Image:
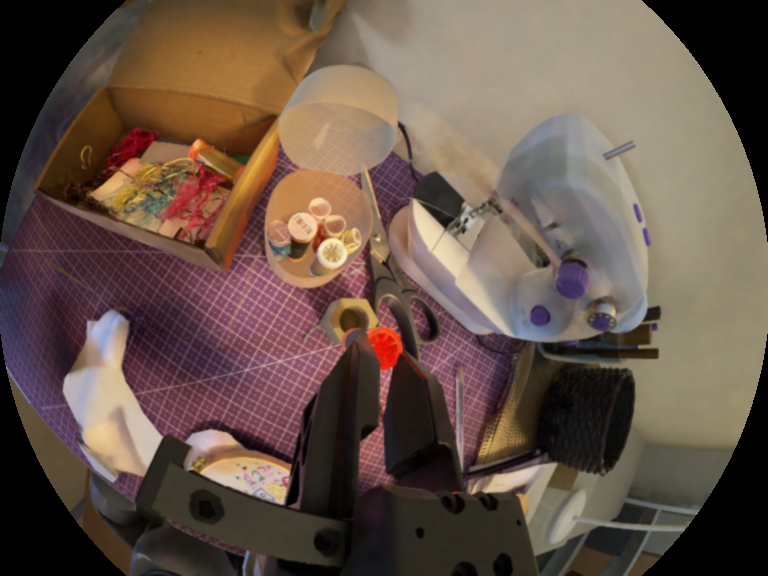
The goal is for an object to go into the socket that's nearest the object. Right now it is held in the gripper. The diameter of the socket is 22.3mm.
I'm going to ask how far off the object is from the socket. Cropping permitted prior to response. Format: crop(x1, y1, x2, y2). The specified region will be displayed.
crop(290, 290, 440, 440)
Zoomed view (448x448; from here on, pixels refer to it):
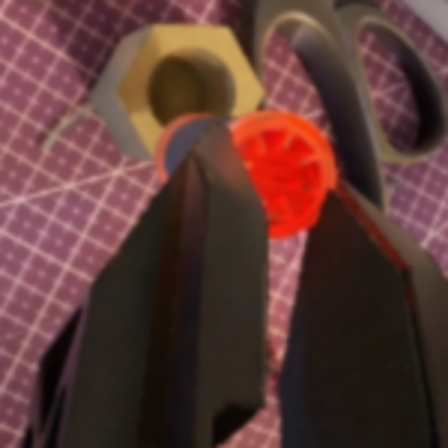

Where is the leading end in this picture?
(197, 157)

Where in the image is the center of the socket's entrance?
(192, 92)

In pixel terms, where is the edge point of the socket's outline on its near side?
(147, 92)

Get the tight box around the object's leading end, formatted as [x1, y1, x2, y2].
[153, 113, 241, 202]

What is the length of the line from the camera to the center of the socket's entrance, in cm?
19.1 cm

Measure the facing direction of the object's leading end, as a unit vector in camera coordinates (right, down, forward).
[-0.30, 0.15, 0.94]

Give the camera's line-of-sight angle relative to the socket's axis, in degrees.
17.2 degrees

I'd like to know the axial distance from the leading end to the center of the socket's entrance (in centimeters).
2.18 cm

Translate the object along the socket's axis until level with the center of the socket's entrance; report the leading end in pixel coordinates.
(170, 154)

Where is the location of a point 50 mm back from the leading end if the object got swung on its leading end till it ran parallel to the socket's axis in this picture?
(297, 170)

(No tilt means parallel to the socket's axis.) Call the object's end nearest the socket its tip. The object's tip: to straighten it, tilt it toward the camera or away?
Toward, by 5.8°.

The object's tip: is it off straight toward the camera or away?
Away, by 5.8°.

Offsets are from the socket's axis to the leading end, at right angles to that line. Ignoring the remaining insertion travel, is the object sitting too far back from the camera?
No.

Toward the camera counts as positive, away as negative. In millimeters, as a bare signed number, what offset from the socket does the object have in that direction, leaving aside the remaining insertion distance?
5.6
